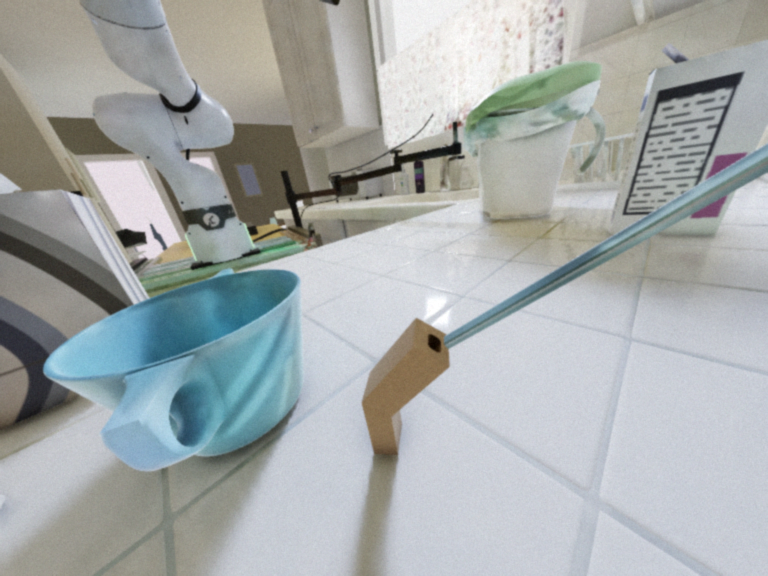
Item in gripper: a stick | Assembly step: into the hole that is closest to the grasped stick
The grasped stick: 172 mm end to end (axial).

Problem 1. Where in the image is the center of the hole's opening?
(434, 343)
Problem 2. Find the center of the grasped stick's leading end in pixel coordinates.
(446, 342)
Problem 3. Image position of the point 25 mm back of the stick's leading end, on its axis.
(521, 299)
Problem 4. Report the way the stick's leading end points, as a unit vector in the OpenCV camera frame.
[-0.63, 0.57, 0.53]
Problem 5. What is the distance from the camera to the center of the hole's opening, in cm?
8.3 cm
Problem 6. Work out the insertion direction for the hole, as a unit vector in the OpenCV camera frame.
[-0.47, 0.70, 0.53]
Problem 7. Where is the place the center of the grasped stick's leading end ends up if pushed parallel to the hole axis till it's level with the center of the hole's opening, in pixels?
(438, 350)
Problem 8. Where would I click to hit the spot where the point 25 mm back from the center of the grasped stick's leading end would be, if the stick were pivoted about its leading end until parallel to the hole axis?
(505, 286)
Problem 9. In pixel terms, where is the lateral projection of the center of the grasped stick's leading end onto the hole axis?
(442, 335)
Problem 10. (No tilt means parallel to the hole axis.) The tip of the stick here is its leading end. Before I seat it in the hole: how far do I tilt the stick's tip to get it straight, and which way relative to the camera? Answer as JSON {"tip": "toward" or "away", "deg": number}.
{"tip": "away", "deg": 3.8}
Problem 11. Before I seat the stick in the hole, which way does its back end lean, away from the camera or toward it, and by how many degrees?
Away from the camera, by 3.8 degrees.
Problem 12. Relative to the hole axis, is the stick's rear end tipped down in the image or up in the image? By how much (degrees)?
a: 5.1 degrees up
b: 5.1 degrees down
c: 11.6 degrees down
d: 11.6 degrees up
c
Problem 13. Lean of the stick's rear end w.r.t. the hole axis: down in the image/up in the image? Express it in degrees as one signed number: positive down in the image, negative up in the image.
11.6
